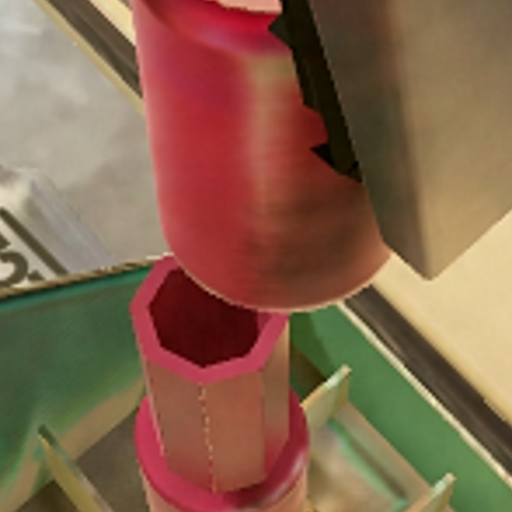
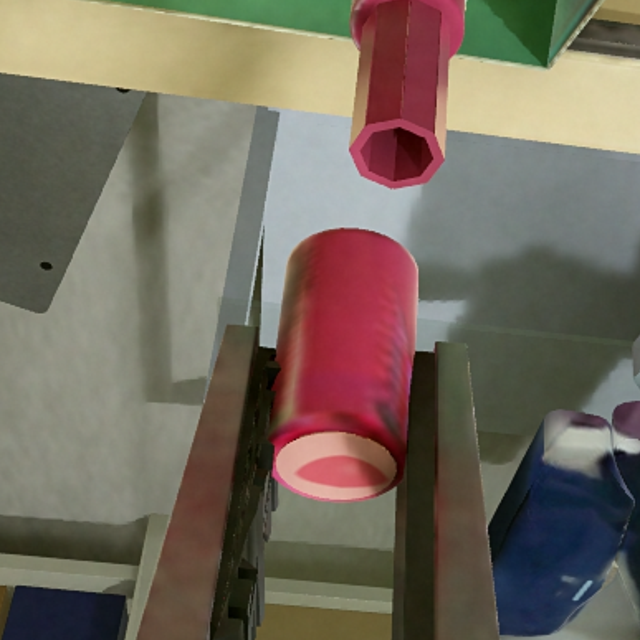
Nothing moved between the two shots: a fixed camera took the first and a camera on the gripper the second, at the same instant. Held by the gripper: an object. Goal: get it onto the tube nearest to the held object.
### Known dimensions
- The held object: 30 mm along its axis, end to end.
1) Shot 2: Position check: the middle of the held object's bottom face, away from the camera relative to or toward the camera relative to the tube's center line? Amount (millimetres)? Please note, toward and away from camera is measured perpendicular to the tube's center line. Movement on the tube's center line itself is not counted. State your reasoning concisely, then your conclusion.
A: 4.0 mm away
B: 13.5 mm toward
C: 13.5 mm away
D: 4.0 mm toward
Shot 2: leading end at (352, 271), tube at (397, 154)
Shot 1: leading end at (280, 206), tube at (207, 311)
Let g be the gap along the axis, d the offset away from shot 2's camera, and s the offset to the right in shot 2
s ≈ -4.4 mm
In shot 2 it looks 15.2 mm out along the axis: 0.68 g + 0.74 d + 0.01 s = 15.2
In shot 1 it looks 5.8 mm across the axis (right is positive): 0.82 d - 0.57 s = 5.8
Solving: g = 18.0 mm, d = 4.0 mm
=> A
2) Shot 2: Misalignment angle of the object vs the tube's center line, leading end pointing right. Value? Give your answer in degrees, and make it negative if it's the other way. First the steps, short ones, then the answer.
Leading end at (352, 271)
30 mm back along its center line: (336, 466)
If it were straight, that would be at (333, 463)
The difference has a component of 3.4 px right
At about 8.77 px/mm, that's 3.4 / 8.77 = 0.4 mm
Its rear end leans asin(0.4 / 30) = 1° that way, so its leading end points left
=> -1
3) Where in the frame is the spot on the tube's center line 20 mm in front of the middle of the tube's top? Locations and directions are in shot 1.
(194, 186)
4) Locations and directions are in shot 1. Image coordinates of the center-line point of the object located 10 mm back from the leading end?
(280, 126)
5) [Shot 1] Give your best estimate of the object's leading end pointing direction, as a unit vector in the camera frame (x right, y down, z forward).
[0.19, 0.53, 0.83]
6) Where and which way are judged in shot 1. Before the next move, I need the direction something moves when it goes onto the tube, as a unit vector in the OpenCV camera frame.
[0.20, 0.51, 0.84]
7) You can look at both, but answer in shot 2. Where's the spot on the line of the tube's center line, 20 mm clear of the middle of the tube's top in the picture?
(388, 263)
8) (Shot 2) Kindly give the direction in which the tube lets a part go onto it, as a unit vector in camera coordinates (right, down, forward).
[0.03, -0.77, 0.64]
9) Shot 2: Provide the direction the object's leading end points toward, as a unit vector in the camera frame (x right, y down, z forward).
[0.02, -0.78, 0.62]
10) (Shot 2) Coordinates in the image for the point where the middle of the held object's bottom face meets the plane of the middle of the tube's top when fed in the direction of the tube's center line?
(362, 173)
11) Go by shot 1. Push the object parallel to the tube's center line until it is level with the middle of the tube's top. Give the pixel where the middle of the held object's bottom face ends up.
(281, 319)
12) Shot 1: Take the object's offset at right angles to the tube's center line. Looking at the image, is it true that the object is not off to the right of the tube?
No
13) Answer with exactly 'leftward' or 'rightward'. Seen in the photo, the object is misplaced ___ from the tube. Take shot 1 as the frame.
rightward
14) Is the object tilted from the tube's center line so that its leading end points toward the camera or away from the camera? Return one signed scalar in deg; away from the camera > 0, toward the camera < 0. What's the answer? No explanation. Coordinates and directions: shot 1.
-1
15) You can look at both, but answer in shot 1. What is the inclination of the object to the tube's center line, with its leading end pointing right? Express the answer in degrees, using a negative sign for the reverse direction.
0
